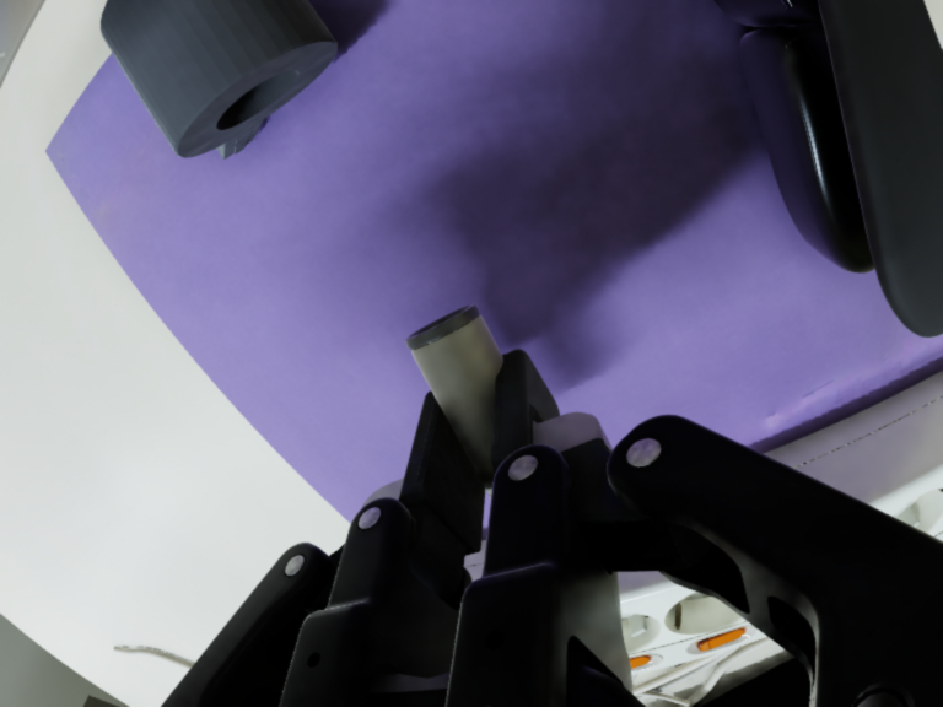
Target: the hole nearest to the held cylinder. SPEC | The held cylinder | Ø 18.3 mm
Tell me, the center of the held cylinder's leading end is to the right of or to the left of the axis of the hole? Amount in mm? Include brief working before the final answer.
Leading end at (439, 320), hole at (257, 100)
Gap along the axis ≈ 62.3 mm
Pushed straight in, it lands at (279, 86)
Its miss has a component of 26.3 px to the right
Scale that way ≈ 4.93 px/mm
Offset = 26.3 / 4.93 = 5.3 mm
So: Right, 5.3 mm
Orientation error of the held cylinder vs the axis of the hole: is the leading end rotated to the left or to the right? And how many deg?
Right, 7°
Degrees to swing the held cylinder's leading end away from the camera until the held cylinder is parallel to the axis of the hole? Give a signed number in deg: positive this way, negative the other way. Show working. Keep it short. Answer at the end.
If it were straight, the held cylinder would be seen about 109° from end-on
It's seen about 94° from end-on
Its back end leans 109 - 94 = 15° nearer to the camera, so its leading end points further from the camera
So: -15
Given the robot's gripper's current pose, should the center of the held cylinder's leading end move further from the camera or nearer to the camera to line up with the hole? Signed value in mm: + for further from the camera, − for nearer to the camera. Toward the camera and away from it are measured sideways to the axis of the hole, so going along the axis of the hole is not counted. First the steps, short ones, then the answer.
Leading end at (439, 320), hole at (257, 100)
Gap along the axis ≈ 62.3 mm
Pushed straight in, it lands at (279, 86)
Its miss has a component of 0.8 px further from the camera
Scale that way ≈ 1.16 px/mm
Offset = 0.8 / 1.16 = 0.7 mm
So: -0.7
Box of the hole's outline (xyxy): [216, 70, 298, 129]
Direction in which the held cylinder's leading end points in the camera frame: [-0.45, -0.88, -0.15]
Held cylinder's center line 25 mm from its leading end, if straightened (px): (494, 400)
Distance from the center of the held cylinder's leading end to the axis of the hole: 5.4 mm
